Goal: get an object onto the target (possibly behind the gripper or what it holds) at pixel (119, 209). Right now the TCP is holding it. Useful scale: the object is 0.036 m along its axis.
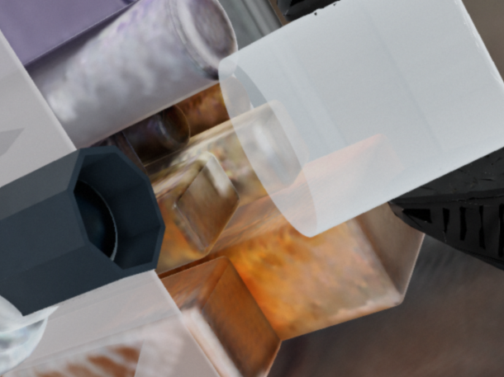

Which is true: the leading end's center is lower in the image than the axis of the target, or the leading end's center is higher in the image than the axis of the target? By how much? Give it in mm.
Lower, 0.3 mm
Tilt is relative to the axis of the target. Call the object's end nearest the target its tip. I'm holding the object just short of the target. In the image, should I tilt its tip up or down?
Up
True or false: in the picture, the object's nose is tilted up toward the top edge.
False
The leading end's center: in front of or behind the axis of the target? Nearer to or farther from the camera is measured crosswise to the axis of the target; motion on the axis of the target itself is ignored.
In front
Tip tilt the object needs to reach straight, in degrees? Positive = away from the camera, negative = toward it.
+14°
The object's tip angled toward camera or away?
toward
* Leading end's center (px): (269,146)
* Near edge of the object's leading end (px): (246,155)
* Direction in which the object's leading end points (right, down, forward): [-0.86, 0.44, 0.26]
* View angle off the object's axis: 77 degrees
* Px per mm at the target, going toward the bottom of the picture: 5.6
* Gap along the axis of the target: 35.1 mm
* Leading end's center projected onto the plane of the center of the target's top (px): (105,217)
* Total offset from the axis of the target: 4.5 mm
